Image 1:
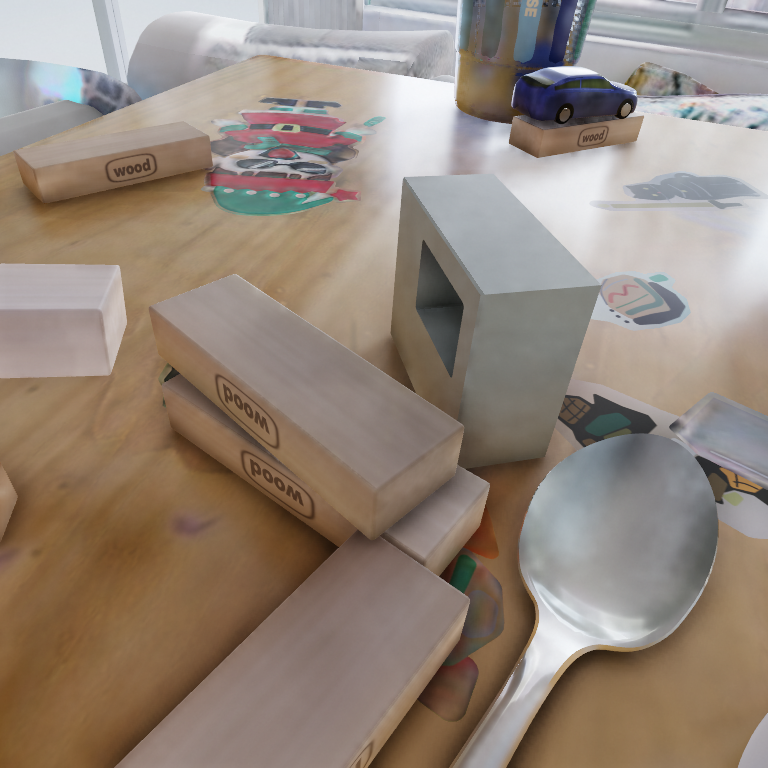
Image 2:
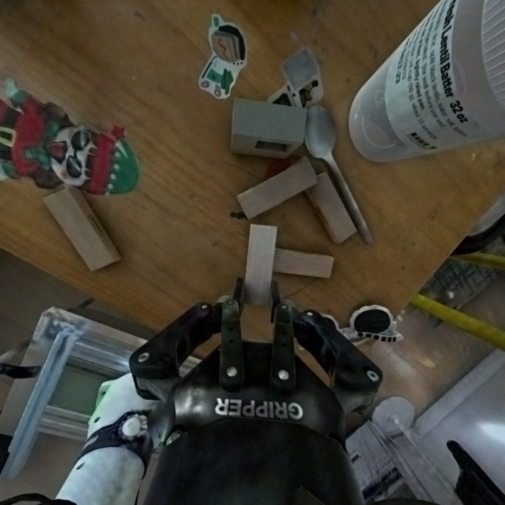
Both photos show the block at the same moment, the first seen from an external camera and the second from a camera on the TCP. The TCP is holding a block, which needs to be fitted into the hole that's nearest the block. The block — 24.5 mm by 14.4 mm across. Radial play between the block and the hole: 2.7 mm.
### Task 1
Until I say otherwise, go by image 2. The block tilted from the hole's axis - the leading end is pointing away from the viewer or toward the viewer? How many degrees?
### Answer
Away, 4°
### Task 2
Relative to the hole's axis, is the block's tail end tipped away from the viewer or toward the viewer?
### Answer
Toward
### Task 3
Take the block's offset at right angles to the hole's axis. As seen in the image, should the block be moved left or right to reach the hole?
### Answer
Right
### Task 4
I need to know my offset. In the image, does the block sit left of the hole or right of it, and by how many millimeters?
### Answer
Left of it, 2.0 mm
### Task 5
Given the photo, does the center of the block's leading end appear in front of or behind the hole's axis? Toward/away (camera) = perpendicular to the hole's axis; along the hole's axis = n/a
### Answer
In front
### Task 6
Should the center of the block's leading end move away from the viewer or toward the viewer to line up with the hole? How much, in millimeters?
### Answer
Away, 2.8 mm
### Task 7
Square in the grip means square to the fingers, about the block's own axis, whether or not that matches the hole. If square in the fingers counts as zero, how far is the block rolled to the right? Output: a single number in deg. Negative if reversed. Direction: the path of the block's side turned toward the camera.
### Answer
0
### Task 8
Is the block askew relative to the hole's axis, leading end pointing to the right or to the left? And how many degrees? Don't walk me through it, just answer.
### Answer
Right, 1°
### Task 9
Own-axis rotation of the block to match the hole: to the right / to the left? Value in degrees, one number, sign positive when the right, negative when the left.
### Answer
9
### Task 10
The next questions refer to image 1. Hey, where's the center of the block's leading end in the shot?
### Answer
[115, 317]
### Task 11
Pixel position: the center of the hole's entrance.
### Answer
[436, 306]
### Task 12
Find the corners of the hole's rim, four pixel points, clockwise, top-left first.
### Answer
[422, 238], [464, 304], [451, 379], [415, 307]
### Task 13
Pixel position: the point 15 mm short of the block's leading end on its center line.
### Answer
[36, 318]
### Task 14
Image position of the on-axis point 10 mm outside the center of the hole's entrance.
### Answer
[395, 310]
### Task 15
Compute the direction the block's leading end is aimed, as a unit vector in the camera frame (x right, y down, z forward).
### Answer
[0.97, -0.03, 0.23]
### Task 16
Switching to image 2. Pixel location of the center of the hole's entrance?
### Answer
[272, 146]
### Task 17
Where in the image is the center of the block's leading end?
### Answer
[263, 225]
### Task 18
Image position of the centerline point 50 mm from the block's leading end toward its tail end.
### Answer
[258, 277]
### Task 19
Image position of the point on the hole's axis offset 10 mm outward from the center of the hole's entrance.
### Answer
[271, 158]
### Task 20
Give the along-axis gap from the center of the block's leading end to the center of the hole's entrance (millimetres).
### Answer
69.7 mm
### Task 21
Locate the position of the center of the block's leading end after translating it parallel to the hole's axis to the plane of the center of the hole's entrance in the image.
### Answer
[270, 145]
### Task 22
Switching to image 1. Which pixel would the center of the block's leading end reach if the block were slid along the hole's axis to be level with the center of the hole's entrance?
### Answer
[434, 292]
